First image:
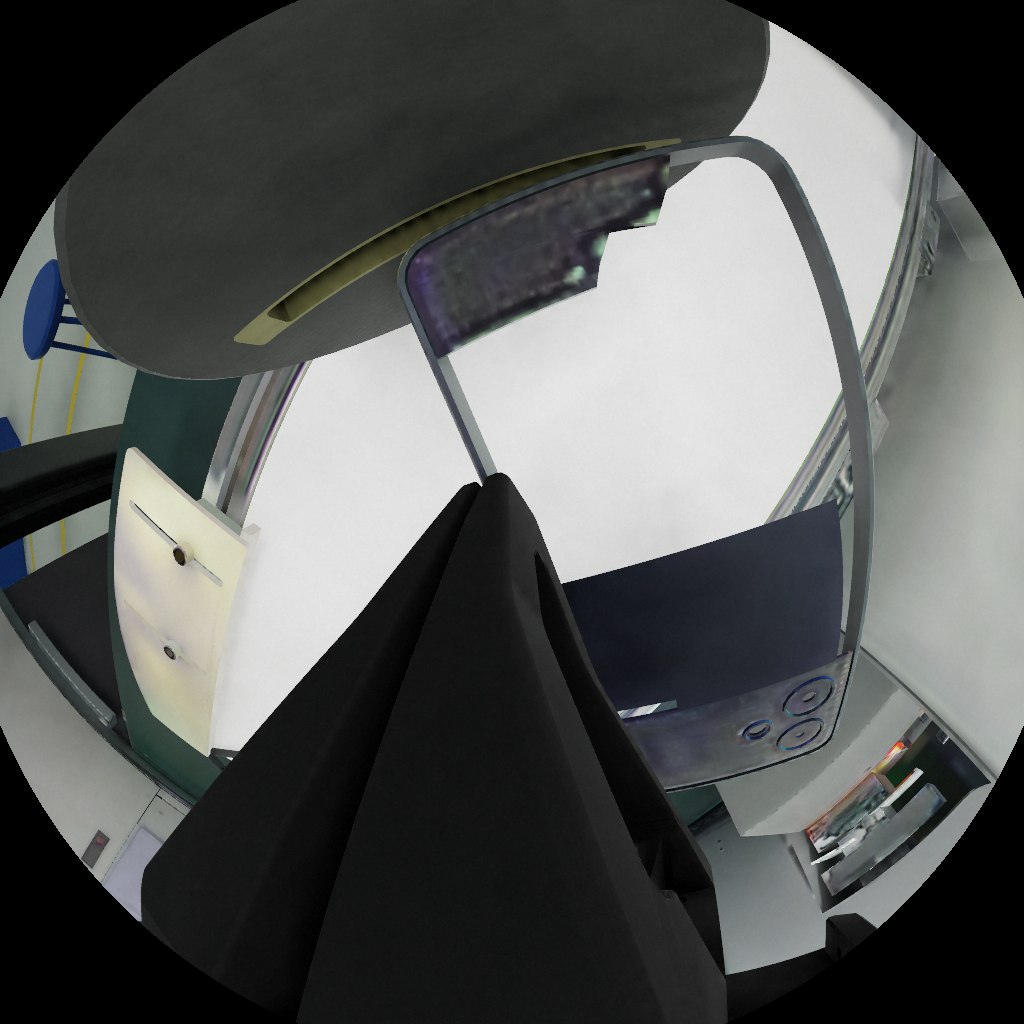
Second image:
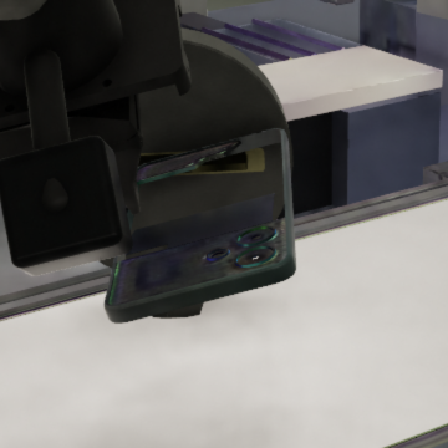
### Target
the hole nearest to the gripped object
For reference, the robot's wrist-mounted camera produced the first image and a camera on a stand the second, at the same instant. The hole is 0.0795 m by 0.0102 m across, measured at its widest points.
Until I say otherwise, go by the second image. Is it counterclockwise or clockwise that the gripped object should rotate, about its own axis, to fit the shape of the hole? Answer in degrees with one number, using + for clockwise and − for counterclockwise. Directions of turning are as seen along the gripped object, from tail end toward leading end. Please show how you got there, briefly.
Across its leading end, its midline runs from [143, 169] to [278, 133]
Matched to the hole, that would run from [140, 153] to [281, 149]
So it's rolled about 14° counterclockwise
So: +14

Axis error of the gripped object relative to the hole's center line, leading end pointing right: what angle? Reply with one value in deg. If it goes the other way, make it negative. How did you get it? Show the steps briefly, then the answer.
Leading end at [211, 151]
50 mm back along its center line: [207, 185]
If it were straight, that would be at [214, 186]
The difference has a component of 6.5 px left
At about 2.19 px/mm, that's 6.5 / 2.19 = 3.0 mm
Its tail end leans asin(3.0 / 50) = 3° that way, so its leading end points right
So: +3

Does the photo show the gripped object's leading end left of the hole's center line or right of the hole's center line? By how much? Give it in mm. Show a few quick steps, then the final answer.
Leading end at [211, 151], hole at [166, 164]
Gap along the axis ≈ 4.4 mm
Pushed straight in, it lands at [210, 149]
Its miss has a component of 44.7 px right
Scale that way ≈ 2.03 px/mm
Offset = 44.7 / 2.03 = 22.0 mm
So: 22.0 mm right

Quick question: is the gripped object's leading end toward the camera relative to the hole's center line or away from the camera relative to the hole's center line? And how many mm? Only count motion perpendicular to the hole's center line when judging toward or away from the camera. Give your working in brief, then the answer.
The second image: leading end at [211, 151], hole at [166, 164]
The first image: leading end at [581, 173], hole at [456, 212]
Let g be the gap along the axis, d the offset away from the second image's camera, and s the offset to the right in the second image
s ≈ 22.0 mm
In the second image it looks -6.2 mm out along the axis: 0.32 g + 0.95 d - 0.05 s = -6.2
In the first image it looks 1.9 mm out along the axis: 0.88 g + 0.47 d + 0.06 s = 1.9
Solving: g = 4.3 mm, d = -6.8 mm
So: 6.8 mm toward

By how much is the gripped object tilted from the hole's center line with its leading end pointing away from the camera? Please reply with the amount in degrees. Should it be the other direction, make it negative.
0
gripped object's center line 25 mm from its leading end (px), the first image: [641, 294]
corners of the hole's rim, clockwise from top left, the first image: [263, 315], [649, 144], [633, 168], [290, 322]
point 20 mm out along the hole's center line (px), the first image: [503, 298]
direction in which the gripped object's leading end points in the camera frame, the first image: [-0.38, -0.88, -0.27]
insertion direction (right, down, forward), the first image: [-0.43, -0.86, -0.27]
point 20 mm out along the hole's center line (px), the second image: [166, 177]
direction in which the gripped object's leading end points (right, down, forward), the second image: [-0.02, -0.40, 0.92]
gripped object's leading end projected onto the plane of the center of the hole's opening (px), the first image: [569, 155]
